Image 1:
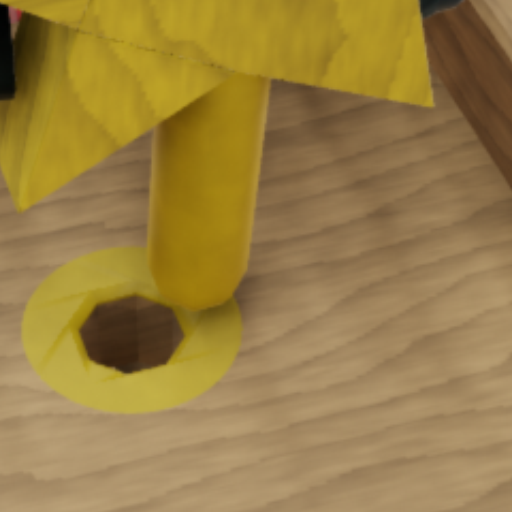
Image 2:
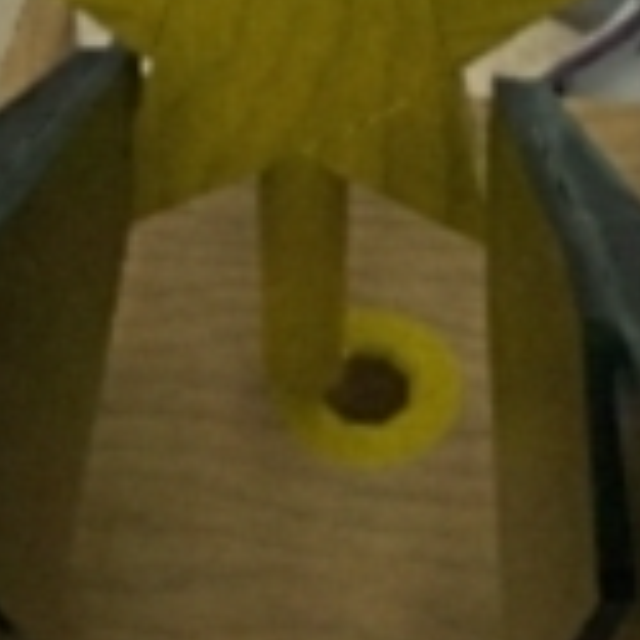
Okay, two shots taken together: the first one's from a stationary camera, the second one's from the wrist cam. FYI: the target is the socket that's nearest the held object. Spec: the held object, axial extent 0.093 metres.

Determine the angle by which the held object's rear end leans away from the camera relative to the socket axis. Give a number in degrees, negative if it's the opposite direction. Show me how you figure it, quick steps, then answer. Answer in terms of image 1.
Bottom at (195, 280)
30 mm back along its center line: (210, 105)
If it were straight, that would be at (194, 75)
The difference has a component of 27.7 px toward the camera
At about 6.95 px/mm, that's 27.7 / 6.95 = 4.0 mm
Its rear end leans asin(4.0 / 30) = 8° that way, so its bottom points away from the camera
Answer: -8

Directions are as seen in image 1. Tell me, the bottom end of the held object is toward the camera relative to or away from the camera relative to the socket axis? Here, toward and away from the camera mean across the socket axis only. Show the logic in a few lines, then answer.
Image 1: bottom at (195, 280), socket at (130, 326)
Image 2: bottom at (304, 375), socket at (366, 385)
Let g be the gap along the axis, d the offset away from image 1's camera, and s the offset to the right in image 1
s ≈ 7.1 mm
In image 1 it looks 4.8 mm out along the axis: 0.65 g + 0.76 d - 0.02 s = 4.8
In image 2 it looks 0.8 mm out along the axis: 0.54 g - 0.8 d + 0.26 s = 0.8
Solving: g = 3.4 mm, d = 3.6 mm
Answer: Away

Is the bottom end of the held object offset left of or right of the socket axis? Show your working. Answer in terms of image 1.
Bottom at (195, 280), socket at (130, 326)
Gap along the axis ≈ 3.4 mm
Pushed straight in, it lands at (195, 301)
Its miss has a component of 65.1 px right
Scale that way ≈ 9.18 px/mm
Offset = 65.1 / 9.18 = 7.1 mm
Answer: Right

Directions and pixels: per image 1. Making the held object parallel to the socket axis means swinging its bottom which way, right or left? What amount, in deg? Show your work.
Bottom at (195, 280)
30 mm back along its center line: (210, 105)
If it were straight, that would be at (194, 75)
The difference has a component of 15.5 px right
At about 10.37 px/mm, that's 15.5 / 10.37 = 1.5 mm
Its rear end leans asin(1.5 / 30) = 3° that way, so its bottom points left
Answer: Right, 3 degrees
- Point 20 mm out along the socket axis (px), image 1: (125, 198)
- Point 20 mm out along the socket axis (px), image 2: (371, 293)
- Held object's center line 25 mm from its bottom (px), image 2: (304, 231)
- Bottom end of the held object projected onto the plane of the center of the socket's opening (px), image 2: (304, 390)

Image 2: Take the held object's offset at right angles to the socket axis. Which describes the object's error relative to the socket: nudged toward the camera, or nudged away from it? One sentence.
It's nudged toward the camera.

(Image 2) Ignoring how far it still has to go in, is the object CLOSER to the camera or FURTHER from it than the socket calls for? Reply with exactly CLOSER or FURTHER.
CLOSER
